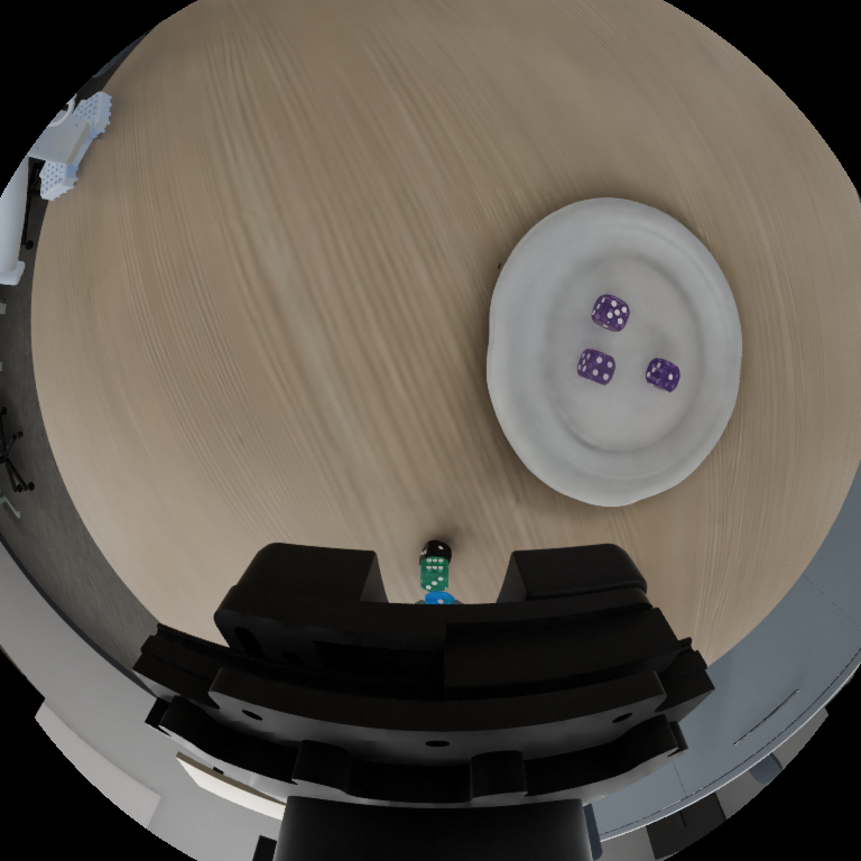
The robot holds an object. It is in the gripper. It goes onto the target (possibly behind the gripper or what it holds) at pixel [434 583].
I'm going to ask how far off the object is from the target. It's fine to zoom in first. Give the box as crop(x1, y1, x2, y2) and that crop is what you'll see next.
crop(380, 520, 500, 640)
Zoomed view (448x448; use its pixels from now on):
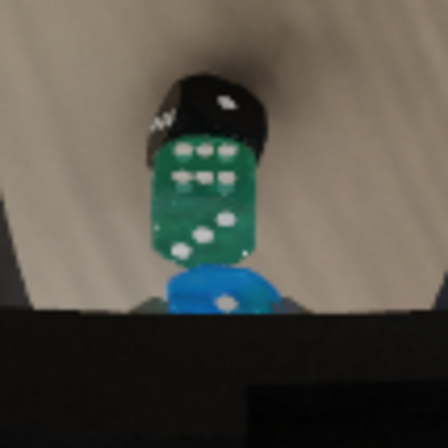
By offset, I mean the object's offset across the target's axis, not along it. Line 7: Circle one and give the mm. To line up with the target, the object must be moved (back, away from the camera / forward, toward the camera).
Forward, toward the camera, 2.6 mm
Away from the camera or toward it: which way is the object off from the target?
away
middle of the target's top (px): [203, 235]
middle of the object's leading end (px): [217, 295]
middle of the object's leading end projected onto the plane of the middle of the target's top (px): [217, 249]
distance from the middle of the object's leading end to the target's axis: 3.2 mm
